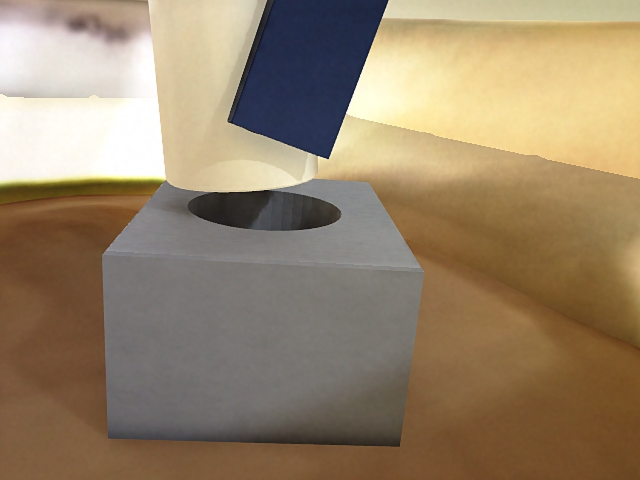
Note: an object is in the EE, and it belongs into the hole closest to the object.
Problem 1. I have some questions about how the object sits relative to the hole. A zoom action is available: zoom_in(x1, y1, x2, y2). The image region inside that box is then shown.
zoom_in(70, 0, 450, 380)
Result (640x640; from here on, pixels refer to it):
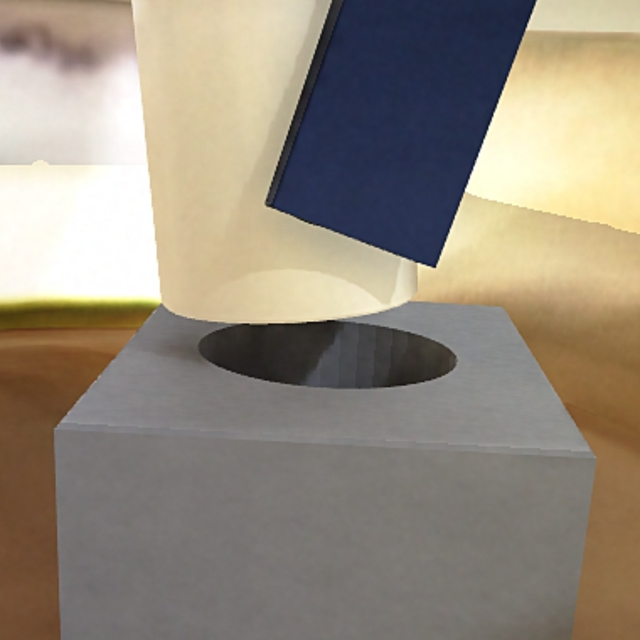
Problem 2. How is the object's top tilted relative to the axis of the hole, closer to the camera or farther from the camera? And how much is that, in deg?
2° farther
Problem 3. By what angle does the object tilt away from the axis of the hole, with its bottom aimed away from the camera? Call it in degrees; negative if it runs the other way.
-2
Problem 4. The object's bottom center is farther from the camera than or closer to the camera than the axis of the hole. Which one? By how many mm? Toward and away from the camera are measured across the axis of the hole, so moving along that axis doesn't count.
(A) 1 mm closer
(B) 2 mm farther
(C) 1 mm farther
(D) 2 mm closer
B
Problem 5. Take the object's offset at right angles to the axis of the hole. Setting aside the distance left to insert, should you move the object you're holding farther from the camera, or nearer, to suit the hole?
Nearer
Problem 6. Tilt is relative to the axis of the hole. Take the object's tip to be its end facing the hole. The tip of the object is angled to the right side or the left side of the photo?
It is angled to the right side.
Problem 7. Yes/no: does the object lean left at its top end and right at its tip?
yes
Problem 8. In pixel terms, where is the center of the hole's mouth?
(329,350)
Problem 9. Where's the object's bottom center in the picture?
(291,297)
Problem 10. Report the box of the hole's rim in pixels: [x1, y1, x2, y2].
[197, 319, 456, 388]
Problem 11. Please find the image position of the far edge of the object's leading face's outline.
(294,276)
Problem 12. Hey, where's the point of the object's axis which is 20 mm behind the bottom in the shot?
(284,174)
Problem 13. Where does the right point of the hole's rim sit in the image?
(456,356)
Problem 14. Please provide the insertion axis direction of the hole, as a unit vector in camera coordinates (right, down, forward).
[-0.08, 0.95, 0.30]
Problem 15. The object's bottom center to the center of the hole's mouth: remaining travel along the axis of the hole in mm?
8 mm
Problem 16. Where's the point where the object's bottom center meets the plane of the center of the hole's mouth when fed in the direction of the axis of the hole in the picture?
(289,345)
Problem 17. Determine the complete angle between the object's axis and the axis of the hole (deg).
6
